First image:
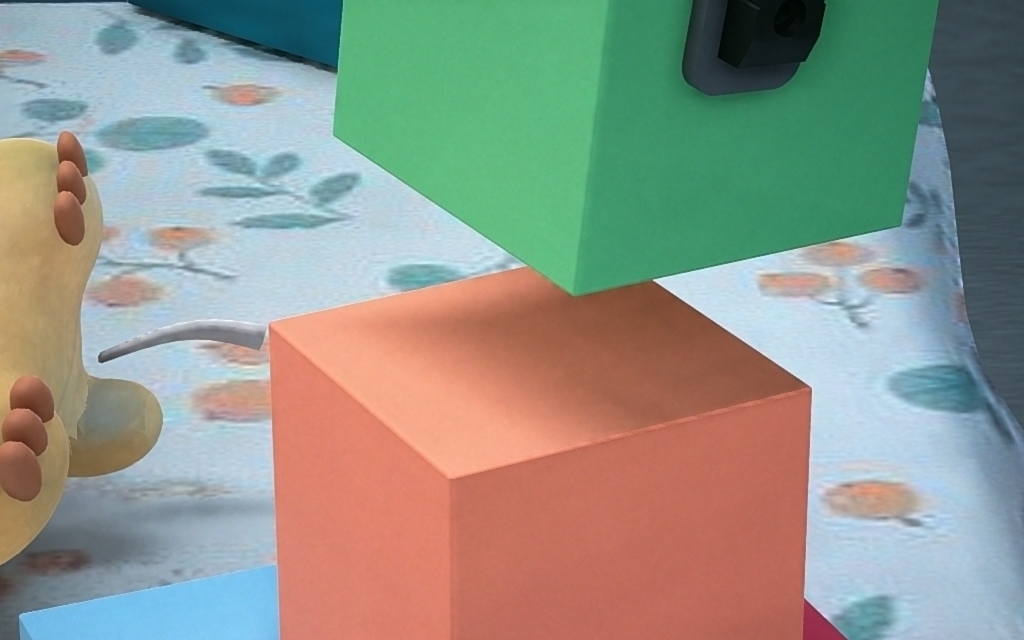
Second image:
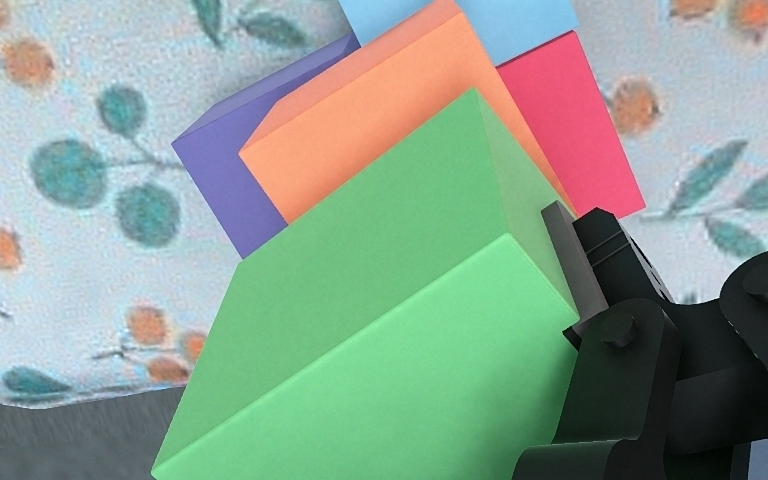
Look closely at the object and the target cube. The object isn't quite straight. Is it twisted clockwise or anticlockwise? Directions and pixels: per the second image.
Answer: anticlockwise

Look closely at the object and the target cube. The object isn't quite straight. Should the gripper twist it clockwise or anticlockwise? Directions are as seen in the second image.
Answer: clockwise

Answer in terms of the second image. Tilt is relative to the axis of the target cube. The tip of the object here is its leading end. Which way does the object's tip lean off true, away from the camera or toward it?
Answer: Toward

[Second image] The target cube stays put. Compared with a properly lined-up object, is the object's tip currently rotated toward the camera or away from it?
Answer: The tip is rotated 5.7° toward the camera.

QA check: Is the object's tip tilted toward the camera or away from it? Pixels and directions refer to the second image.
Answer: The tip is tilted 5.7° toward the camera.

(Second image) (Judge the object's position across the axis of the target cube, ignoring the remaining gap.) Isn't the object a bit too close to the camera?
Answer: No

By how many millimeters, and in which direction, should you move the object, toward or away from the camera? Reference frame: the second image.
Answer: 13.8 mm toward the camera

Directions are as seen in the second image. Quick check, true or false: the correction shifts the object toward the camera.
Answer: True

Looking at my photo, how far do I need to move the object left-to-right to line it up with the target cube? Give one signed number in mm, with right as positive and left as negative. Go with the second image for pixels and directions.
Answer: -4.5 mm
